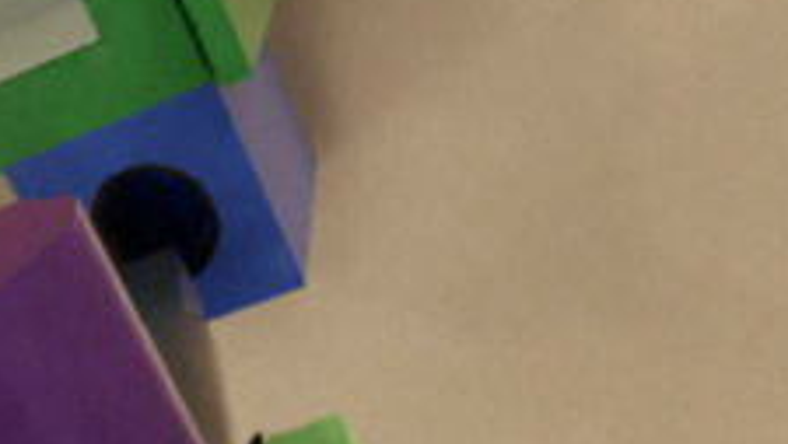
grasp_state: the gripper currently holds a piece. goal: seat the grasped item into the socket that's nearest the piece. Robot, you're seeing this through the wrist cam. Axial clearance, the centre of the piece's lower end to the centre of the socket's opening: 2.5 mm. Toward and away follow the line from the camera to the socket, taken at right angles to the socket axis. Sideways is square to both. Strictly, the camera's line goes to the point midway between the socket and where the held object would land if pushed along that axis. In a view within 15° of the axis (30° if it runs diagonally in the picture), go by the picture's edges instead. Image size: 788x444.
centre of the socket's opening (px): [153, 227]
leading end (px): [156, 277]
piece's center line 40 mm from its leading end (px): [171, 437]
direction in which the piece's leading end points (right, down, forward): [-0.07, -0.38, 0.92]
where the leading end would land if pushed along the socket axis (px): [159, 269]
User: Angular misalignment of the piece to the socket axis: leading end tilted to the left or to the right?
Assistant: left
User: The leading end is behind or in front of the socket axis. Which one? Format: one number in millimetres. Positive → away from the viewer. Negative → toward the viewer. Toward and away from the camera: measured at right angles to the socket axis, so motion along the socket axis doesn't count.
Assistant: 5.0
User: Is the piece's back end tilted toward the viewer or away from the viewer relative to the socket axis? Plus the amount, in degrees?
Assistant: toward, 5°
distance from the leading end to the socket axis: 5.6 mm
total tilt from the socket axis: 10°
